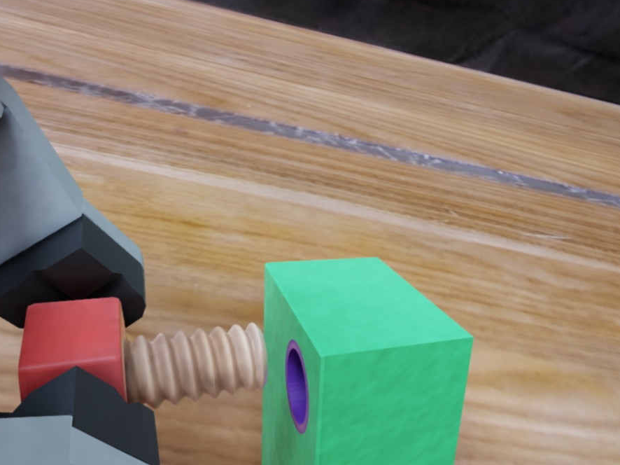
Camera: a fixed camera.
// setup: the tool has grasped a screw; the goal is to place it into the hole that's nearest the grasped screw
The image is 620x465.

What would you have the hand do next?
Shift the screw 0.0062 m toward the bottom of the picture and 0.0078 m further from the camera. Then guide it straight in.
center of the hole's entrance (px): [296, 386]
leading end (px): [261, 356]
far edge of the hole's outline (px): [288, 386]
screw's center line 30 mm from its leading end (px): [63, 384]
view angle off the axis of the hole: 77°
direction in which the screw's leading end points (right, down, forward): [0.90, -0.07, 0.44]
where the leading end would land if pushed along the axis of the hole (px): [302, 351]
